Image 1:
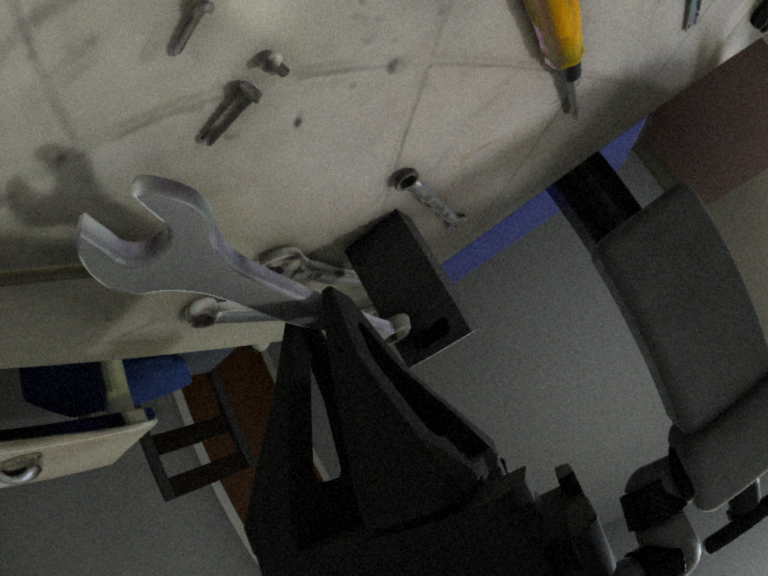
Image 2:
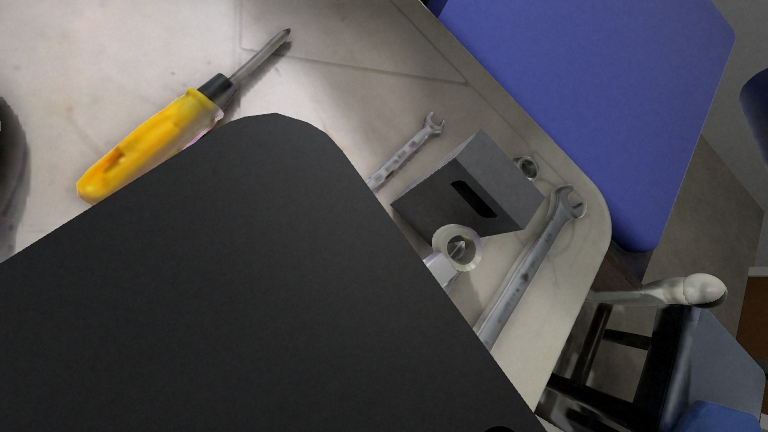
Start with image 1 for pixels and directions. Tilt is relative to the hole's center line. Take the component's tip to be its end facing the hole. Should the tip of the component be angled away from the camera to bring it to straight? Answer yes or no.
no

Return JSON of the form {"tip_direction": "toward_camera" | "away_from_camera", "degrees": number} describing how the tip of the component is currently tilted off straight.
{"tip_direction": "away_from_camera", "degrees": 6}

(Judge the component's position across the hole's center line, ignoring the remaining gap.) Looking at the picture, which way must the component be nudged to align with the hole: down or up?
Down

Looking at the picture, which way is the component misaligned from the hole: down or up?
Up

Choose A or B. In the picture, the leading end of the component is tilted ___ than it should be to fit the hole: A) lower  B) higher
A

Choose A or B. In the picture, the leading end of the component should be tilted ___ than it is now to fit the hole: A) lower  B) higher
B

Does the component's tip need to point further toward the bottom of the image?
No

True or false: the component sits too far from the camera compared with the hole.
True

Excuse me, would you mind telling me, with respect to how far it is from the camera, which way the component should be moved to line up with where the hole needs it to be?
Nearer the camera
